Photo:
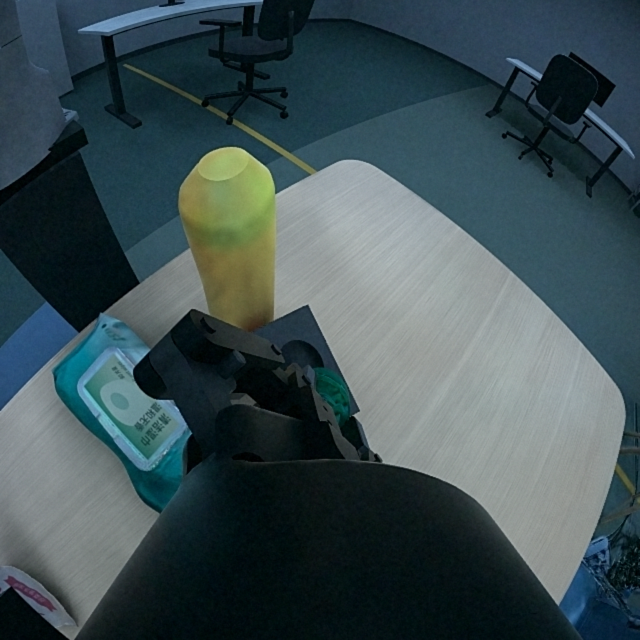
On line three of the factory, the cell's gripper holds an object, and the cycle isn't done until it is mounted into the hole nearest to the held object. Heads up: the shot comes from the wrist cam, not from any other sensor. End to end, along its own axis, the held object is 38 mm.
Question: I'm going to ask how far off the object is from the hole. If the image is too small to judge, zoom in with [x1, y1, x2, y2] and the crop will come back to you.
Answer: [240, 300, 400, 460]
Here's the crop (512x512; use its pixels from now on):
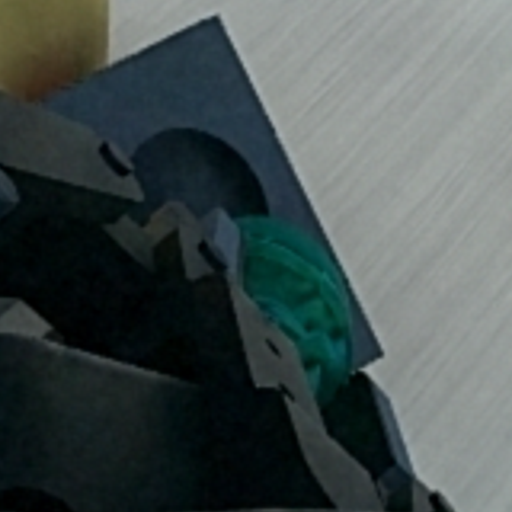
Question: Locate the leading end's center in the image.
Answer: (268, 302)
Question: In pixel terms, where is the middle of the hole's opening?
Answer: (193, 212)
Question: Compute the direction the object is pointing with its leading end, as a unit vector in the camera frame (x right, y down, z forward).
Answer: [0.04, -0.07, 1.00]
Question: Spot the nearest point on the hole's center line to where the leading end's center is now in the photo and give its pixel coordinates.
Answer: (208, 239)
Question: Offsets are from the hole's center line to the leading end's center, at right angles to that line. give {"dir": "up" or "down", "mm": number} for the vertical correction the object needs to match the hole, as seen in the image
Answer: {"dir": "up", "mm": 12.6}
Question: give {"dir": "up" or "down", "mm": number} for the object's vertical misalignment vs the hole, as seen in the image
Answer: {"dir": "down", "mm": 12.6}
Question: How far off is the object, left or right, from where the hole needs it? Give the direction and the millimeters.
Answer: 11.4 mm right
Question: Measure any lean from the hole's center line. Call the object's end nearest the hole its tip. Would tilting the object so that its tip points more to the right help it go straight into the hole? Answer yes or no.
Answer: no
